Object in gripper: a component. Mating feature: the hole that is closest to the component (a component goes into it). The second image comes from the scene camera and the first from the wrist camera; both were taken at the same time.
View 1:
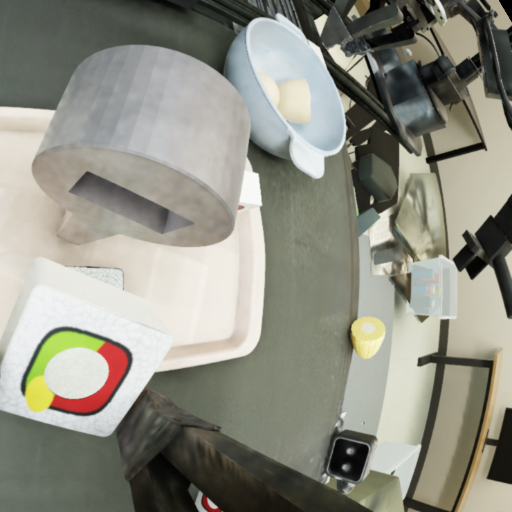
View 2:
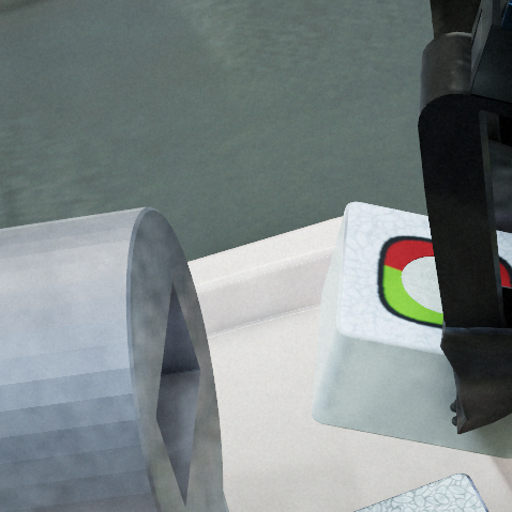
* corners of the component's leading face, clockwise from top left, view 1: (36, 254), (152, 300), (177, 335), (36, 282)
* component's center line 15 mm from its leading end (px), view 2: (411, 325)
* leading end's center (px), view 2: (327, 309)
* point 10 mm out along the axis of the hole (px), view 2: (232, 385)
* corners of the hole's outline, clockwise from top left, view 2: (172, 280), (200, 370), (185, 508), (155, 417)
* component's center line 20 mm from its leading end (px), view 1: (71, 355)
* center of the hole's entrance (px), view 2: (178, 392)
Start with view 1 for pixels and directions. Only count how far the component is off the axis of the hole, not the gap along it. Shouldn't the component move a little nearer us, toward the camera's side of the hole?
No
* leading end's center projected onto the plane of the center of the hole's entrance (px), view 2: (151, 334)
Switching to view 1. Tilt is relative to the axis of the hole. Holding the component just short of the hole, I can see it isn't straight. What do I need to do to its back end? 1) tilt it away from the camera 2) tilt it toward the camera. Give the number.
2
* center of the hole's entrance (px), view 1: (129, 206)
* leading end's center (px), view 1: (104, 293)
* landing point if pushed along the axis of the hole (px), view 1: (140, 182)
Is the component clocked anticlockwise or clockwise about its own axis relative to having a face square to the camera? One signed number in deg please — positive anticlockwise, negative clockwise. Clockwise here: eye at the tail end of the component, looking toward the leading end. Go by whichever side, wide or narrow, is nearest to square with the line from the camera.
-20
